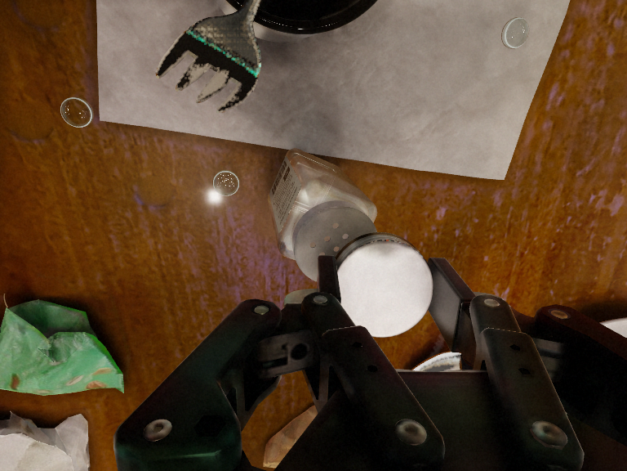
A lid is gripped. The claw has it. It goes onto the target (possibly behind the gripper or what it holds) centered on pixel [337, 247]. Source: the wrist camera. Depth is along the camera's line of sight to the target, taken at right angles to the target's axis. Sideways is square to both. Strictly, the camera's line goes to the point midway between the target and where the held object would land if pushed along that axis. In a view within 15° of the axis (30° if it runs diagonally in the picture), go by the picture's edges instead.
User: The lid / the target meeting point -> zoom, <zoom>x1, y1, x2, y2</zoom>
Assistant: <zoom>220, 140, 460, 380</zoom>
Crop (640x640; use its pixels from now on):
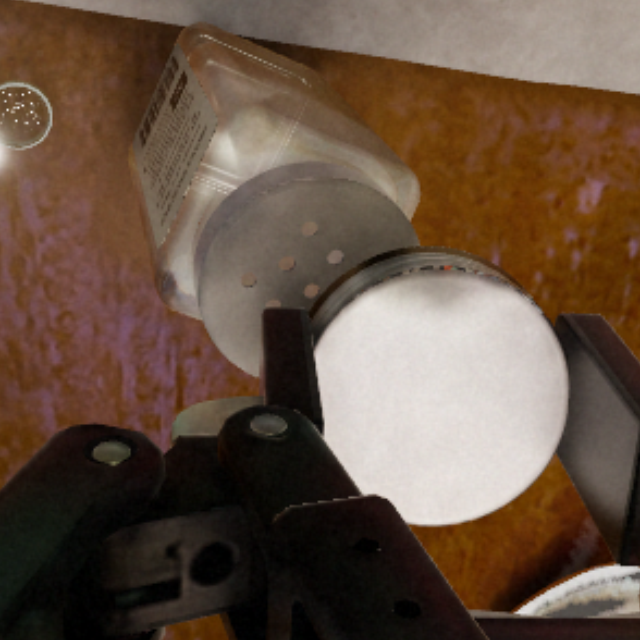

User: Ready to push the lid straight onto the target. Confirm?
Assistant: No. Tilt the lid's tail end 17° away from the camera, pivoting on its leading end. Shift the lid 8 mm left and 15 mm toward the camera. Then slide it straight on.
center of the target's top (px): [314, 287]
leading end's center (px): [422, 376]
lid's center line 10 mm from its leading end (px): [433, 394]
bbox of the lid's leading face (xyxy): [289, 245, 554, 501]
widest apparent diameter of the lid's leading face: 267 px
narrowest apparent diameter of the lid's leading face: 253 px
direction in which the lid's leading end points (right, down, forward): [-0.02, -0.17, 0.99]
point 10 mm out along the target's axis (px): [327, 313]
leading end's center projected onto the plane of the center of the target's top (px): [390, 327]
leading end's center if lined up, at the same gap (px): [339, 335]
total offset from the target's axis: 17 mm
